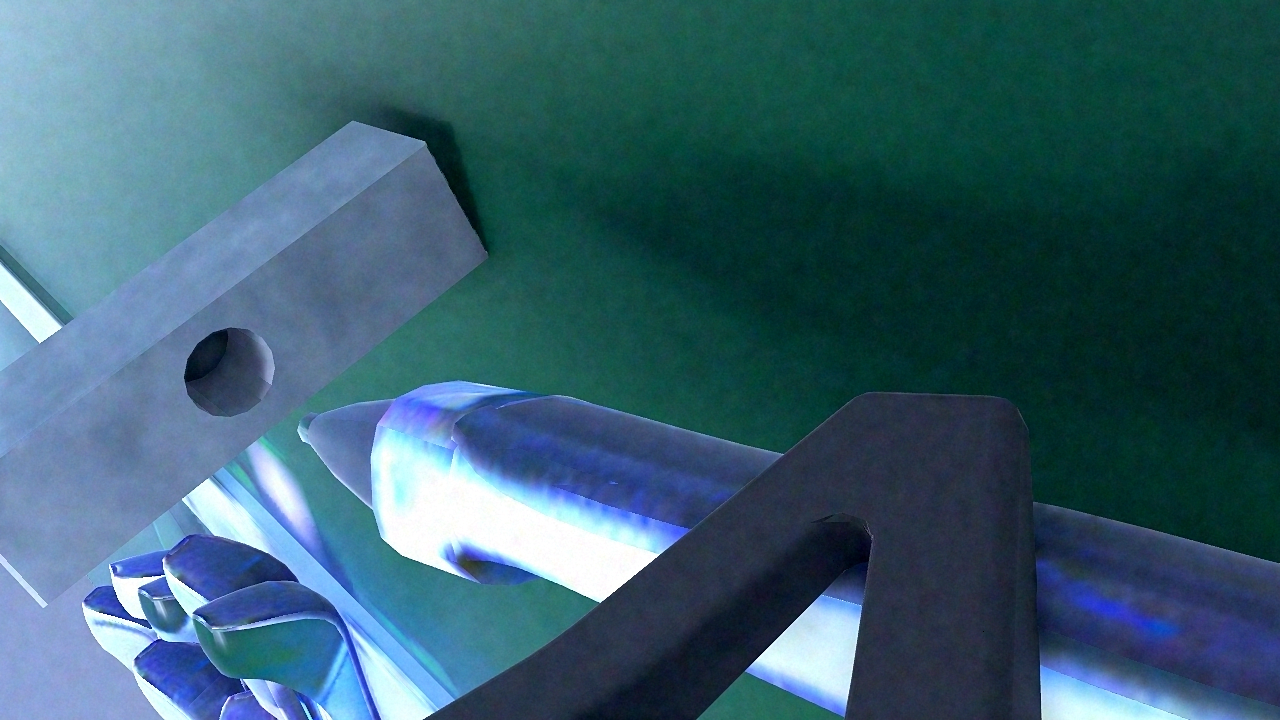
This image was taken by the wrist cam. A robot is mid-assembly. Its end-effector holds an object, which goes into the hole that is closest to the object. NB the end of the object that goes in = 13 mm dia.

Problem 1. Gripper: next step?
Swing the object's rear end 6 degrees left and 7 degrees down in the image, pivoting on its leading end. Move the object 1.6 mm right and 1.7 mm down in the image. Then guide it straight in.
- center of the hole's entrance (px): [230, 372]
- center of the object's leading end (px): [306, 426]
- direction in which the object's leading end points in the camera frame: [-0.66, -0.12, 0.74]
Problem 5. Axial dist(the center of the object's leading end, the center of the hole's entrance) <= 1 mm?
no
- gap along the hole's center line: 33.2 mm
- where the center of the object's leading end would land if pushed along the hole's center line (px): [219, 364]
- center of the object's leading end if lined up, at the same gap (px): [318, 435]
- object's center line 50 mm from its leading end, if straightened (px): [492, 558]
